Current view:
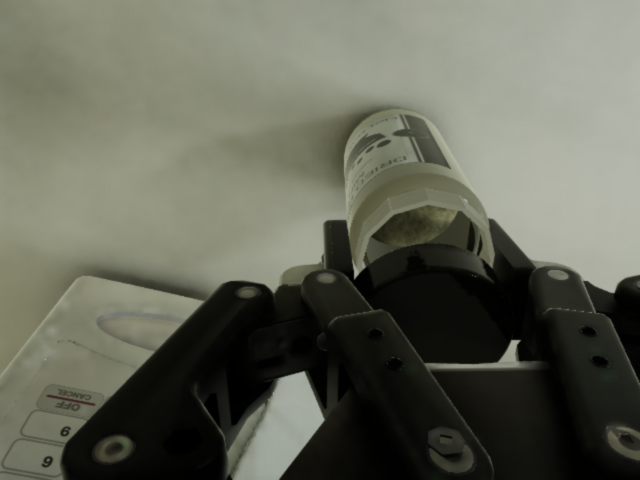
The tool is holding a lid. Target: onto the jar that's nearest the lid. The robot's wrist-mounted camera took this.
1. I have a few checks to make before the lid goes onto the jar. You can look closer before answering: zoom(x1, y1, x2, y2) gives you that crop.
zoom(290, 90, 630, 430)
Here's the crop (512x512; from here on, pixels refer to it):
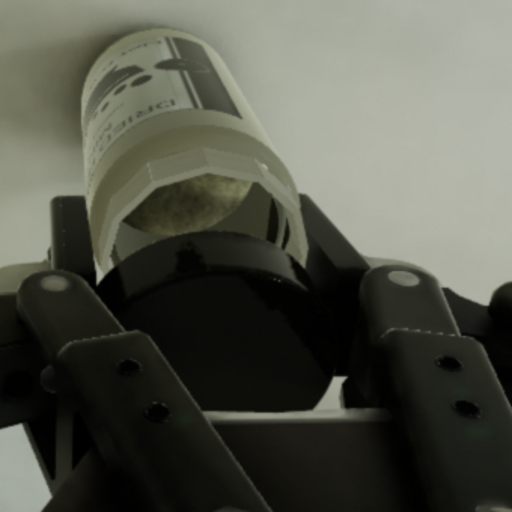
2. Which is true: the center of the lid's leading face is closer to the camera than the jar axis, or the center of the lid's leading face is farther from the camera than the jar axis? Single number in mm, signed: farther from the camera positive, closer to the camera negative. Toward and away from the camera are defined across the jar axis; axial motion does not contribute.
+10.4
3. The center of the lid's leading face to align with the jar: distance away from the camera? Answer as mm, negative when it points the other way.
-10.4
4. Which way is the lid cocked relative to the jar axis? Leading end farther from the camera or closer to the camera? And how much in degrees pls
closer, 4°
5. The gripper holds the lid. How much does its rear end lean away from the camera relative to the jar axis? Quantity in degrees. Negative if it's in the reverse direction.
+4
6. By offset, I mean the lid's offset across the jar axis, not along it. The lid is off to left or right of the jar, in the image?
Left
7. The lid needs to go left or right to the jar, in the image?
Right
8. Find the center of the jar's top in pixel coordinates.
[204, 260]
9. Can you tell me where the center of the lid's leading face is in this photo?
[198, 329]
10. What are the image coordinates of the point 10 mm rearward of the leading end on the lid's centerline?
[208, 366]
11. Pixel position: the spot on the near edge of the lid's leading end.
[171, 235]
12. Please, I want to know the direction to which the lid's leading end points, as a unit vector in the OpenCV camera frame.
[-0.02, -0.54, 0.84]
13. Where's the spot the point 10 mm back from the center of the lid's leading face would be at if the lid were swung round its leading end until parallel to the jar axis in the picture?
[207, 363]
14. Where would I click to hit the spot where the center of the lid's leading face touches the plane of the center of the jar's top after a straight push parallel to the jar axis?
[193, 310]
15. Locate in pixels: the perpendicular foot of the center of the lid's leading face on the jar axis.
[210, 279]
